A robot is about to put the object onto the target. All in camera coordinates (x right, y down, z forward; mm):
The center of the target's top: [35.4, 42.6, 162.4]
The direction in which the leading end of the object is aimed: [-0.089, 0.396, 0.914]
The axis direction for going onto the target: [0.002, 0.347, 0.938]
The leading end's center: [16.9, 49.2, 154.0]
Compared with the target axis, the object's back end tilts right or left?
Right

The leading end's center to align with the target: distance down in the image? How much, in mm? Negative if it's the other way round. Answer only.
-9

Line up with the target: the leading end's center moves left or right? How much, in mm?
18 mm right

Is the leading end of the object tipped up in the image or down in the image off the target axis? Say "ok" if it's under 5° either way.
ok
